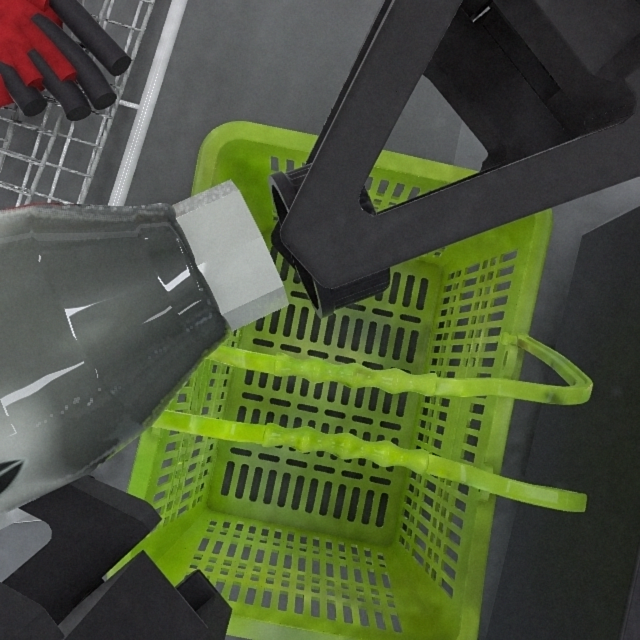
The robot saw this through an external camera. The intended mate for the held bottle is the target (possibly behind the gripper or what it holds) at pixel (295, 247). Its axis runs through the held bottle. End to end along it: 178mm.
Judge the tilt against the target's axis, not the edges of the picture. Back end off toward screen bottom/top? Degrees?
Toward screen bottom, 4.1°
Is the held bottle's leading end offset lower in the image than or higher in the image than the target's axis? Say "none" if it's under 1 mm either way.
Higher
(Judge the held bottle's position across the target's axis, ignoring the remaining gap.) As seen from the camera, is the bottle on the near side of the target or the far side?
near
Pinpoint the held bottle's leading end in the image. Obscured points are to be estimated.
(260, 242)
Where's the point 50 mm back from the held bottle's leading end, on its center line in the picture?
(21, 350)
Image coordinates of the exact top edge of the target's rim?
(272, 183)
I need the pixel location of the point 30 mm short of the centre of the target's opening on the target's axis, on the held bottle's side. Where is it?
(161, 297)
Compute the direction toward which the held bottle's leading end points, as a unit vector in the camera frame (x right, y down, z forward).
[0.90, -0.42, 0.08]
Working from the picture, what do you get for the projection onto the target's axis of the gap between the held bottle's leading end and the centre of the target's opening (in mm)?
6.9 mm
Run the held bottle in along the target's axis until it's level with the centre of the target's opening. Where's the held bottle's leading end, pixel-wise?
(293, 230)
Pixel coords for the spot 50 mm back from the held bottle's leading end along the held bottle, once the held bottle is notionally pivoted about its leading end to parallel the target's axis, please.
(14, 332)
